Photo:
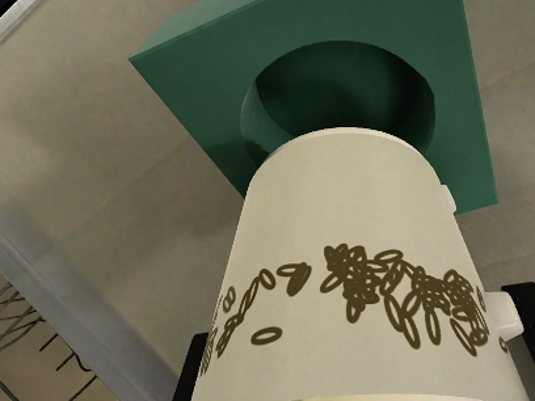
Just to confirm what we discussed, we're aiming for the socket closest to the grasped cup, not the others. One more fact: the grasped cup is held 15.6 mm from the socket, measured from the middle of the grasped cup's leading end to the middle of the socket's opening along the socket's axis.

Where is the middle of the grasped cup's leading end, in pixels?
[343, 193]
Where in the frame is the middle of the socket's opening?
[339, 132]
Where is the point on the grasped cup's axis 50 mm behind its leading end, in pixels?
[353, 357]
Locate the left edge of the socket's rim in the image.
[242, 138]
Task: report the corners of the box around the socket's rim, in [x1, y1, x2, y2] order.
[240, 40, 435, 199]
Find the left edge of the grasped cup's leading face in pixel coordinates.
[256, 198]
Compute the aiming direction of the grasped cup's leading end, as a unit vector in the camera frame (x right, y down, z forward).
[-0.03, -0.66, 0.75]
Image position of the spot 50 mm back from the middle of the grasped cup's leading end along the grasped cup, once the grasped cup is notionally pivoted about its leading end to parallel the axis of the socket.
[352, 353]
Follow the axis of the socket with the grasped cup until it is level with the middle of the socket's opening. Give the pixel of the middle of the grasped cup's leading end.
[341, 162]
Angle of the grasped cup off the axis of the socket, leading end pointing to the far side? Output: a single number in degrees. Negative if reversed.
-2
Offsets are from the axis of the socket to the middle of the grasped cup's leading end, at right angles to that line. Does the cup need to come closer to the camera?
Yes.
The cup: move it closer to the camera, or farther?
Closer
